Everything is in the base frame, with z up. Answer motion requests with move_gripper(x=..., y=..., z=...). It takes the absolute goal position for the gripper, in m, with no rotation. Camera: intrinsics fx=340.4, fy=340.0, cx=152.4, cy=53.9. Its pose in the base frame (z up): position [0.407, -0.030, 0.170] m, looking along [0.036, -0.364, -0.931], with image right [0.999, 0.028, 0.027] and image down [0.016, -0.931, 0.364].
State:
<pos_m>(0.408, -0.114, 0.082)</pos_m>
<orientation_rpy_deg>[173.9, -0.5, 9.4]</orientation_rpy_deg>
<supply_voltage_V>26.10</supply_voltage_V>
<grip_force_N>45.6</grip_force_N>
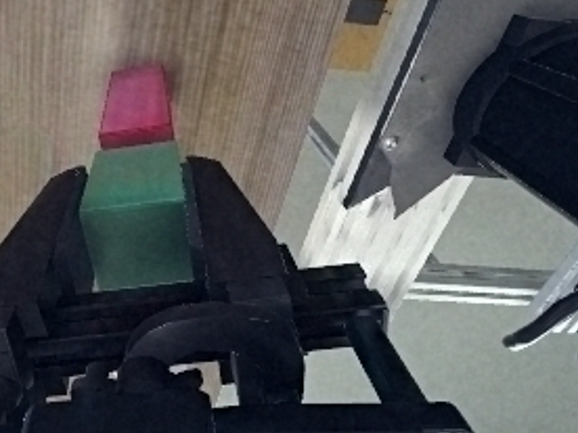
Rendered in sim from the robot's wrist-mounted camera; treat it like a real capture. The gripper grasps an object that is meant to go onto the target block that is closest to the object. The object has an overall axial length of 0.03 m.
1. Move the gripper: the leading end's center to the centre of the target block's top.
move_gripper(x=0.408, y=-0.115, z=0.071)
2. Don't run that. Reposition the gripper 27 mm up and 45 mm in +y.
move_gripper(x=0.408, y=-0.069, z=0.109)
